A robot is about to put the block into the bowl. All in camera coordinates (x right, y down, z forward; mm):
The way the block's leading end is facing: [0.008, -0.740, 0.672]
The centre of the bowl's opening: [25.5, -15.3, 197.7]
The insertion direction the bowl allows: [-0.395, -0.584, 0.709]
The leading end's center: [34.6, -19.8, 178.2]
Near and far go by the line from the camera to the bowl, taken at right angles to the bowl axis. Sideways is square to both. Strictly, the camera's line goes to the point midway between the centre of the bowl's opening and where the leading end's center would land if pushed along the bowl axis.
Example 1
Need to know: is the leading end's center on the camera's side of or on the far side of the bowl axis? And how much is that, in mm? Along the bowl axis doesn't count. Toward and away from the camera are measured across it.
Camera's side, 10 mm
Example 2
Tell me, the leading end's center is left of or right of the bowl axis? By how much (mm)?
Right, 13 mm
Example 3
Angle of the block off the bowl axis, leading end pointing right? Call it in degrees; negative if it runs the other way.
23
